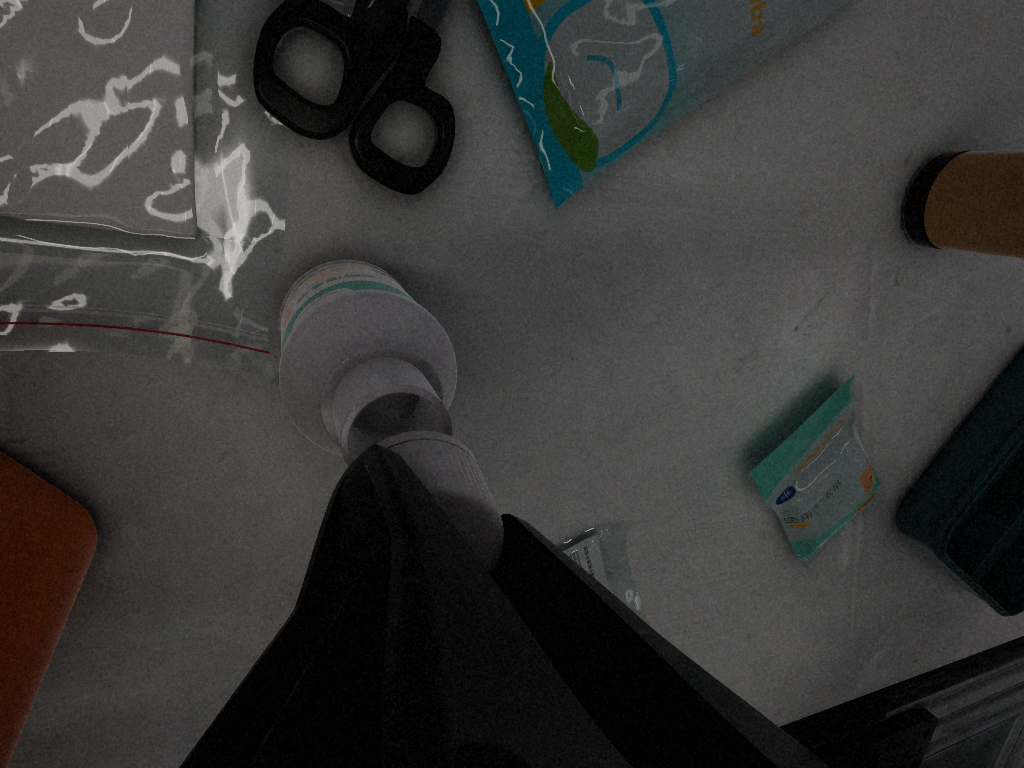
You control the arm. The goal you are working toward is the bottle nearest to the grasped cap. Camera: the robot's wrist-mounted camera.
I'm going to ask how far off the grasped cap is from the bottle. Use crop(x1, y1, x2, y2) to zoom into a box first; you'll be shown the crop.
crop(210, 260, 560, 610)
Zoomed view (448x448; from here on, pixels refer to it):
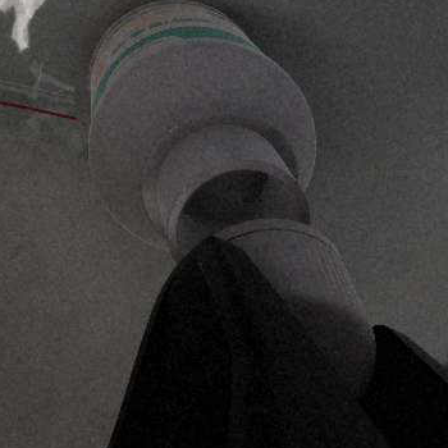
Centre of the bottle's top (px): (241, 227)
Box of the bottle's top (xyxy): [166, 159, 311, 291]
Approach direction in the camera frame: [-0.35, -0.33, 0.87]
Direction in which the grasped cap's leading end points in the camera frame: [-0.31, -0.43, 0.85]
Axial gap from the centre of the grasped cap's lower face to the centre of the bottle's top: 3 mm
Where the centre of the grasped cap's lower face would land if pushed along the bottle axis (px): (258, 284)

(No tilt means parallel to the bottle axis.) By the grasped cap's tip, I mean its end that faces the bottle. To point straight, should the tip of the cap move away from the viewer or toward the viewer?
away

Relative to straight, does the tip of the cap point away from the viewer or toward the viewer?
toward

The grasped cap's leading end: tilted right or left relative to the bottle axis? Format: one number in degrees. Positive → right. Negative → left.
4

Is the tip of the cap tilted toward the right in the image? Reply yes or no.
yes

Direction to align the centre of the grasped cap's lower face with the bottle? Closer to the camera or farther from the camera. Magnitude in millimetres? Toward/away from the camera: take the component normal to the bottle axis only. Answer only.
Closer, 11 mm
